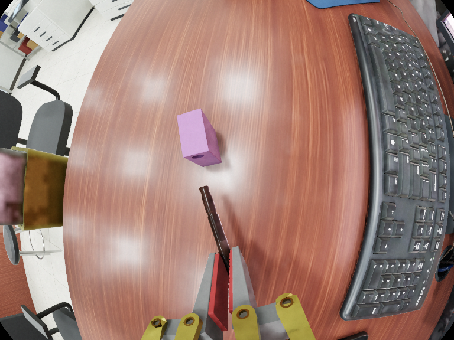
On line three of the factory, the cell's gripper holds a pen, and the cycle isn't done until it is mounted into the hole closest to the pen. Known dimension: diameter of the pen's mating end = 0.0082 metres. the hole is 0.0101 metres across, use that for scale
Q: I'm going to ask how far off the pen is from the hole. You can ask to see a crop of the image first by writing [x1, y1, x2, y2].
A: [150, 130, 250, 230]
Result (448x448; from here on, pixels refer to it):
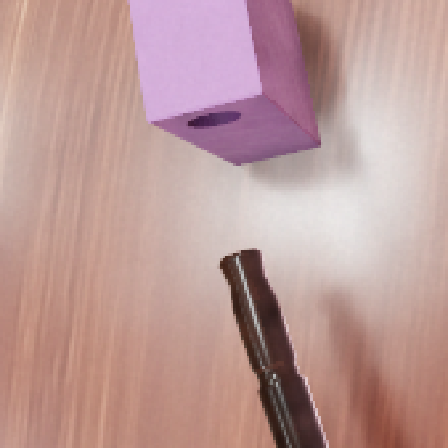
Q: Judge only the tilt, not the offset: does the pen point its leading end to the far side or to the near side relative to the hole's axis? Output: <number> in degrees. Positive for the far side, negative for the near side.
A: +4
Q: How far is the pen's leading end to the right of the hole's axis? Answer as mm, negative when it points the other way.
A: -0.1
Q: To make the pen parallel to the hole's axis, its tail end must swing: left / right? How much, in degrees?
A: 6° left
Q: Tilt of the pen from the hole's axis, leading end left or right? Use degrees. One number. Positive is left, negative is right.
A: +6
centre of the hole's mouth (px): [214, 119]
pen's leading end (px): [239, 254]
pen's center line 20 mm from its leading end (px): [274, 363]
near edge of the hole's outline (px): [213, 112]
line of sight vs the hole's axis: 76°
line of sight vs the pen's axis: 82°
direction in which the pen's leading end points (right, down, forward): [-0.31, -0.93, 0.19]
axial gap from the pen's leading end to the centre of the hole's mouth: 24.7 mm
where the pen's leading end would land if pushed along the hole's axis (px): [213, 119]
